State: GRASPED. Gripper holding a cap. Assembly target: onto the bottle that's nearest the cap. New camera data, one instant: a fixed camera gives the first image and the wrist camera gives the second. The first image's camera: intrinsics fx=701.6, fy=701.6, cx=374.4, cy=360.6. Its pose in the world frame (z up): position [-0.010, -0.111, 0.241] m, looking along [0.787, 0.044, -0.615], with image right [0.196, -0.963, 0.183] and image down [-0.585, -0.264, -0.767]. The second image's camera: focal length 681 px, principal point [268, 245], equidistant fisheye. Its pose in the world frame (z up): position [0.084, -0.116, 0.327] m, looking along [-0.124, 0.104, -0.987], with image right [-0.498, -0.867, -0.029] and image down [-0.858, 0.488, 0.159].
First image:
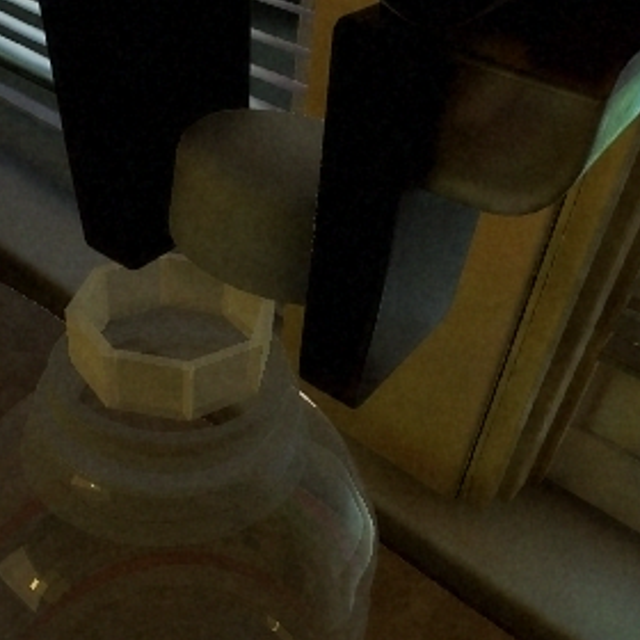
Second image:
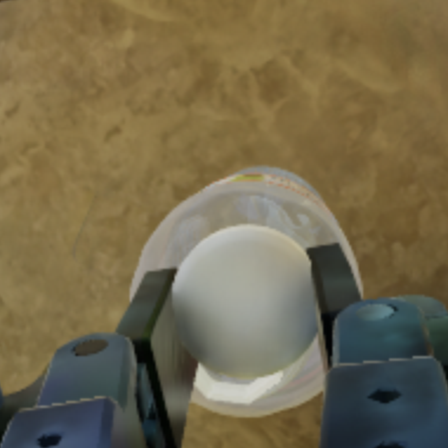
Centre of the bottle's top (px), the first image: [175, 304]
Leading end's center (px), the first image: [291, 240]
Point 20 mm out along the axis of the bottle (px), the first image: [177, 133]
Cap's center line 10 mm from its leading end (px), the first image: [308, 160]
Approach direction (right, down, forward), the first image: [-0.18, 0.77, 0.62]
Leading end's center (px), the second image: [248, 297]
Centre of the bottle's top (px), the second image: [232, 354]
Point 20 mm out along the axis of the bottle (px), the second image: [223, 389]
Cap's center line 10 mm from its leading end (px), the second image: [246, 306]
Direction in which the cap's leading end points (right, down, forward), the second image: [0.00, -0.09, 1.00]
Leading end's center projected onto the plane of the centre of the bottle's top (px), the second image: [250, 290]
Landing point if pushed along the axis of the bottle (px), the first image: [286, 283]
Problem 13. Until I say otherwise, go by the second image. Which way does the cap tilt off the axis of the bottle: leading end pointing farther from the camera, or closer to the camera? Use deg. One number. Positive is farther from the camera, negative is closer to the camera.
4
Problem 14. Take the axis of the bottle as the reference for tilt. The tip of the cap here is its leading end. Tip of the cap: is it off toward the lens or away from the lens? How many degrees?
Away from the lens, 4°
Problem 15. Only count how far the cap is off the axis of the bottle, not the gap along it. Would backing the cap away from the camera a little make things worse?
No
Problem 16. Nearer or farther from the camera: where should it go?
farther
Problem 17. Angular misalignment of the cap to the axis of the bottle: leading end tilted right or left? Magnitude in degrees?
0 degrees
